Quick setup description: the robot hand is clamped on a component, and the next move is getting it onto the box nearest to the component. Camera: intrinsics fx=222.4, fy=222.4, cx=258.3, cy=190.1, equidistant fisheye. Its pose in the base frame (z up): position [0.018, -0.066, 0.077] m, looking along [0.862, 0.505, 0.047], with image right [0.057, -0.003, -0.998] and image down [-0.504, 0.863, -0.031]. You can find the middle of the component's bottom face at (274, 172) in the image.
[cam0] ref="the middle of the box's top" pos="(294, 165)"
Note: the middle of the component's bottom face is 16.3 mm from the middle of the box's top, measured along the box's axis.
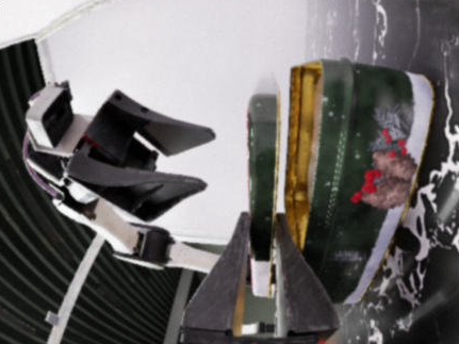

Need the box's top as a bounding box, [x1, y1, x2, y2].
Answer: [283, 52, 326, 312]

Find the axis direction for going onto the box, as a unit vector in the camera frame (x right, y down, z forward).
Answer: [1.00, 0.03, -0.05]

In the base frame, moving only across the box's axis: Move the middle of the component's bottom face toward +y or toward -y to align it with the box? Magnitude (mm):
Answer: -y, 14.9 mm

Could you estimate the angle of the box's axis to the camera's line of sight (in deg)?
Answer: 84°

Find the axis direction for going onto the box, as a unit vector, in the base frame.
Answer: [0.00, 0.00, -1.00]

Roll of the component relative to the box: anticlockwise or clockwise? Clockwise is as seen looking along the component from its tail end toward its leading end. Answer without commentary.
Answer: Clockwise

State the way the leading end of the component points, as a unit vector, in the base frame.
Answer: [0.01, -0.01, -1.00]

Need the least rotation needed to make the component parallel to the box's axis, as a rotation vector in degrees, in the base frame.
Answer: [0, 1, 0]

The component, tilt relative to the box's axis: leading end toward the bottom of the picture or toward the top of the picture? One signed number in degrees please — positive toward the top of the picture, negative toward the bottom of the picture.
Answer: +1

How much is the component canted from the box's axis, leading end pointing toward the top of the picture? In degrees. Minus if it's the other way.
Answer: +1

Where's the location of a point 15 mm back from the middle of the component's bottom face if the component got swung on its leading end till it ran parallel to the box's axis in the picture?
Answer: (258, 172)

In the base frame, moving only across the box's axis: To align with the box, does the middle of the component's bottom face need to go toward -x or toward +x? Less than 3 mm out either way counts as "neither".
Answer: -x

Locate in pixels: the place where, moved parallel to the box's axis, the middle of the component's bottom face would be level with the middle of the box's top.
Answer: (291, 173)

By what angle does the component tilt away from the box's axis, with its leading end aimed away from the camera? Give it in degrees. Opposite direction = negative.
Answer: 0

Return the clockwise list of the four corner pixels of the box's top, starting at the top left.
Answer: (290, 65), (326, 52), (290, 312), (283, 197)

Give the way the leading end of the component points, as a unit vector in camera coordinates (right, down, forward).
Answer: [1.00, 0.02, -0.04]

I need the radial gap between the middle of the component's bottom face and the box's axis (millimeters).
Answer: 22.0 mm
